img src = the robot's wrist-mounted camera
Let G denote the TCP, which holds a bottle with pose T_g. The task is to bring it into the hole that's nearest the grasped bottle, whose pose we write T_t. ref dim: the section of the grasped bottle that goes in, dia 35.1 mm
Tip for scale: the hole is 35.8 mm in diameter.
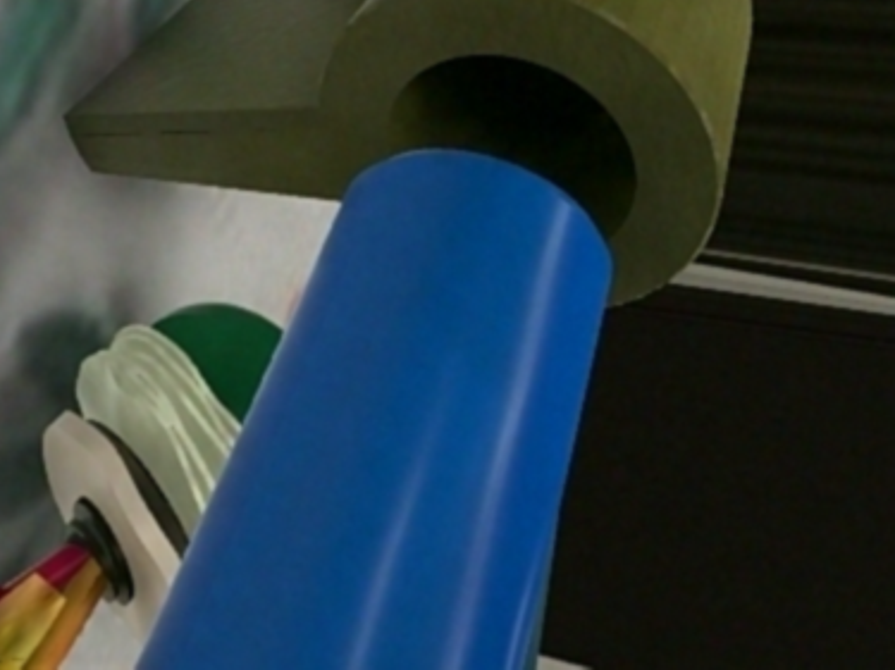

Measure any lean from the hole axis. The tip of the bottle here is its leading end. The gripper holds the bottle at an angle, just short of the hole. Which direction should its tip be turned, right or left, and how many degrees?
Right, 5 degrees
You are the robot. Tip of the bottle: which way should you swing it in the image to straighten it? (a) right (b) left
a
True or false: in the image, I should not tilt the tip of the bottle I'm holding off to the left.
True
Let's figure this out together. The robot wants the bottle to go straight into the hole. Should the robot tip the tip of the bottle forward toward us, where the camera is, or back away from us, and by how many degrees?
Back away from us, 12 degrees.
